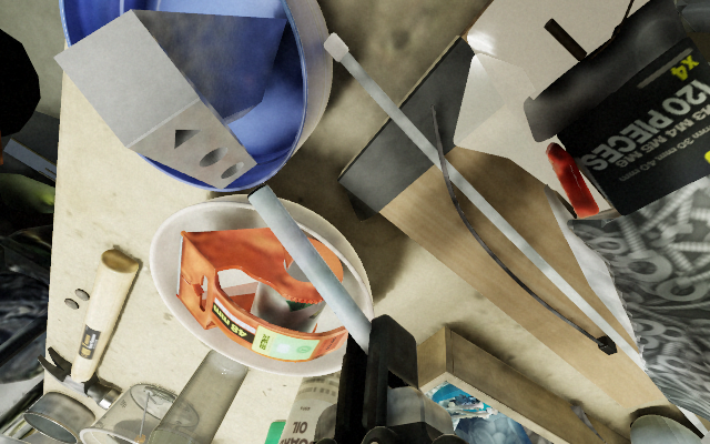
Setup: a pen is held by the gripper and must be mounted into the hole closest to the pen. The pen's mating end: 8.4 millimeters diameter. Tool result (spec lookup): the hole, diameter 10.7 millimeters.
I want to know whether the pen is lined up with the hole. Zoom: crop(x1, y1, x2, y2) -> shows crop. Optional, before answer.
crop(150, 110, 330, 290)
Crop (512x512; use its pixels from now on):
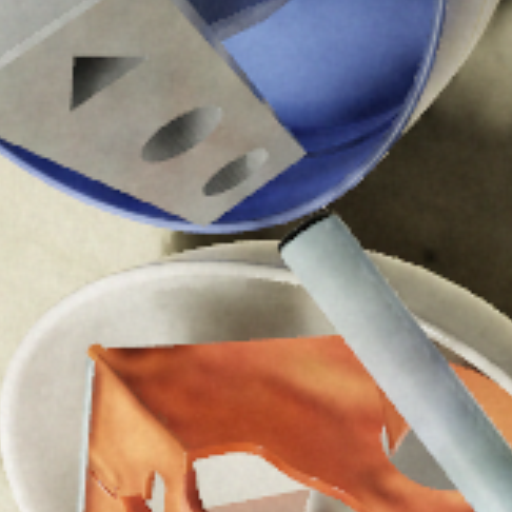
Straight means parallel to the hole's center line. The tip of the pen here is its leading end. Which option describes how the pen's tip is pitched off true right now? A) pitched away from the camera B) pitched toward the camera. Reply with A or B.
B
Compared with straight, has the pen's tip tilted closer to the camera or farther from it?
Closer to the camera.
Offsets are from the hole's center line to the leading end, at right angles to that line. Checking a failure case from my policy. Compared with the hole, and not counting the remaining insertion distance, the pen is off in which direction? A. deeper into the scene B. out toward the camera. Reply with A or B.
A
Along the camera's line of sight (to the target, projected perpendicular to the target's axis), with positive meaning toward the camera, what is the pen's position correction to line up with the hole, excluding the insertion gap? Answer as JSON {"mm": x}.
{"mm": 2.0}
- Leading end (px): (303, 227)
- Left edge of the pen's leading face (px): (274, 247)
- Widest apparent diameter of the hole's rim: 93 px
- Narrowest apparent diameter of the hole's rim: 34 px
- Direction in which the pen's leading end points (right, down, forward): [-0.58, -0.81, -0.11]
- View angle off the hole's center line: 69°
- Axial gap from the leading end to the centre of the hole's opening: 16.6 mm
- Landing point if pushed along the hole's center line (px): (218, 118)
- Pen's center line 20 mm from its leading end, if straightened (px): (405, 357)
